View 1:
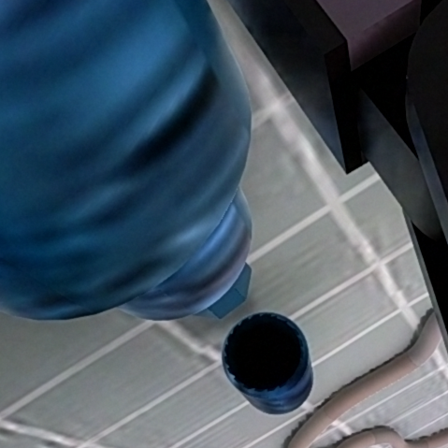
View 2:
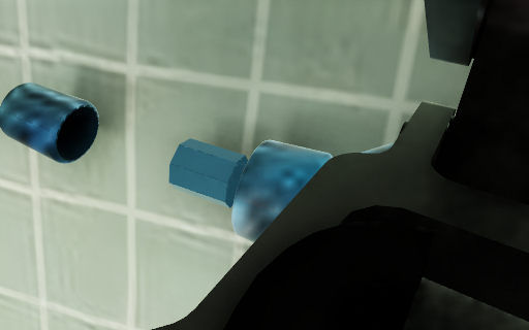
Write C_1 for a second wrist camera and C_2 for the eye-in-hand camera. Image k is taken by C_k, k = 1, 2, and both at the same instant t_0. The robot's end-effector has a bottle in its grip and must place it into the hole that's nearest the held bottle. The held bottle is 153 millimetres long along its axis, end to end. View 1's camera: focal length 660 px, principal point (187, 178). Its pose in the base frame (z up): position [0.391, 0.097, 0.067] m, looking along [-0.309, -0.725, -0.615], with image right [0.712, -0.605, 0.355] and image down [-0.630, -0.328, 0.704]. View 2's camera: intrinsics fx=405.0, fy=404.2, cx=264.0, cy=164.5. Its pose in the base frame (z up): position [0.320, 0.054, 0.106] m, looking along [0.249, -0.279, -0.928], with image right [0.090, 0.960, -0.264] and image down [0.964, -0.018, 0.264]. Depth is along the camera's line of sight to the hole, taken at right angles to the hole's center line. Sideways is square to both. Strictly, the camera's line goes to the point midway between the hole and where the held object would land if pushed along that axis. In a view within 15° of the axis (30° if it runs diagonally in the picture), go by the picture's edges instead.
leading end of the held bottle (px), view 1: (213, 280)
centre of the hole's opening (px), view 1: (263, 351)
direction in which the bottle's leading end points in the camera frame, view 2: [-0.92, -0.29, 0.27]
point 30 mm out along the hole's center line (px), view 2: (171, 174)
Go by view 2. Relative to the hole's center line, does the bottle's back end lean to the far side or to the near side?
near side
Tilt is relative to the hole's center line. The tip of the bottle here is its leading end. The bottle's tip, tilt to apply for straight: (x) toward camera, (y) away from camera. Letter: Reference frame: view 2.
x
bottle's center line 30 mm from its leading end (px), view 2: (284, 197)
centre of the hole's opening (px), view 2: (78, 133)
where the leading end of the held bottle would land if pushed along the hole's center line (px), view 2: (89, 124)
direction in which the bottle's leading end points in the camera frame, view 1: [0.33, 0.44, 0.84]
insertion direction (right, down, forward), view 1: [0.26, 0.55, 0.80]
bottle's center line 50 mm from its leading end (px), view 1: (86, 151)
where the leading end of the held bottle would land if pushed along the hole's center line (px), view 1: (246, 339)
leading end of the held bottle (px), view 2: (183, 163)
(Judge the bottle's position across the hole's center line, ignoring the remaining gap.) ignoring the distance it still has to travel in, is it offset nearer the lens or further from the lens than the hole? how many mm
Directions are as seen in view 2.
further from the lens, 2.8 mm
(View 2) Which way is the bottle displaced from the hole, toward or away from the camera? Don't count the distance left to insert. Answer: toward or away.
away
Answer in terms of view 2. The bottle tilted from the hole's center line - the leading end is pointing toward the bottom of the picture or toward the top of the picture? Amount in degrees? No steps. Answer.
down, 4°
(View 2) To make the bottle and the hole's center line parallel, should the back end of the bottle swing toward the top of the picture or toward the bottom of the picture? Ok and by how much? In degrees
down, 4°
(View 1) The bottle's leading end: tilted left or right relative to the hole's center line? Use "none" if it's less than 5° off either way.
right
